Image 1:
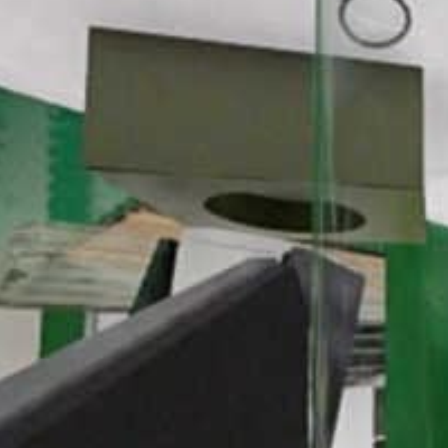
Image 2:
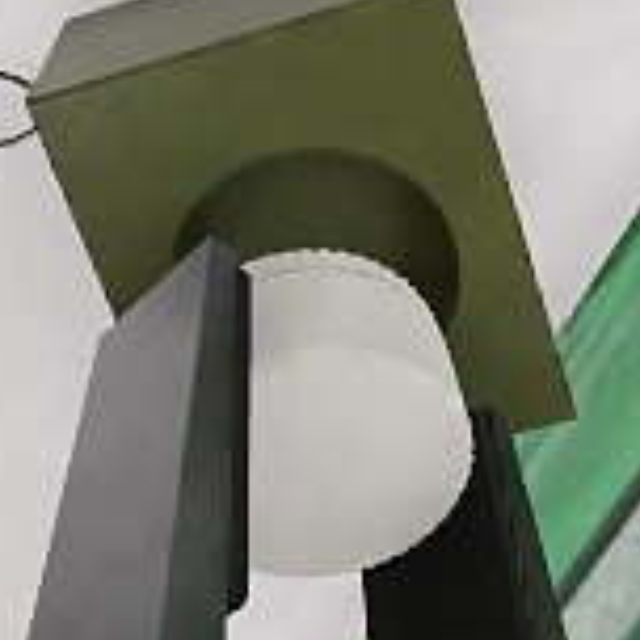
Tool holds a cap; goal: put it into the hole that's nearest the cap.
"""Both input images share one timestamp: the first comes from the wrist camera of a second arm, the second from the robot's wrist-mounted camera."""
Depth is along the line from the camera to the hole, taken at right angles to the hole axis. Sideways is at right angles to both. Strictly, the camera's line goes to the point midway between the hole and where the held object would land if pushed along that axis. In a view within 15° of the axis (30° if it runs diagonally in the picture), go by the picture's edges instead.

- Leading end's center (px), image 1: (265, 245)
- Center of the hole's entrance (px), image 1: (290, 215)
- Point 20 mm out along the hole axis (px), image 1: (289, 281)
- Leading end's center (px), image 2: (302, 362)
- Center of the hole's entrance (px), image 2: (314, 280)
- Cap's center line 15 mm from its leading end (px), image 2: (316, 450)
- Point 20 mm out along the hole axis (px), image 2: (320, 369)
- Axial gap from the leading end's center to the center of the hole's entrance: 10.3 mm
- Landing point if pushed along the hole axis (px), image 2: (300, 317)
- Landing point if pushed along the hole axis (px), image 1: (266, 211)

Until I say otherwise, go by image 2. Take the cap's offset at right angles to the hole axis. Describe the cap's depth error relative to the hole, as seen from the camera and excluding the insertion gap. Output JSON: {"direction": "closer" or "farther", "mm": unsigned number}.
{"direction": "farther", "mm": 6.1}

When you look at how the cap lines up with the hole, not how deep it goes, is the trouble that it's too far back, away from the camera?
Yes

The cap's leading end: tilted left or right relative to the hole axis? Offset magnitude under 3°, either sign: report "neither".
Left

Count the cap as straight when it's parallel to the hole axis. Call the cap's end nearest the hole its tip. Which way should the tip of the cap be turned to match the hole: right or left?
Right

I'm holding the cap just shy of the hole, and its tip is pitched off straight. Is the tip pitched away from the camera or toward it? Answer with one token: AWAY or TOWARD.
TOWARD

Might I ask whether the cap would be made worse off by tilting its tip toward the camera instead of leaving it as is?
Yes

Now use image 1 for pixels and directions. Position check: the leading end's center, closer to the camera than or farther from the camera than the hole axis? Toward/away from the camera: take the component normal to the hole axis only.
Closer

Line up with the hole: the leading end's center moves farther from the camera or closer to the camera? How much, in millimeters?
Farther, 2.3 mm
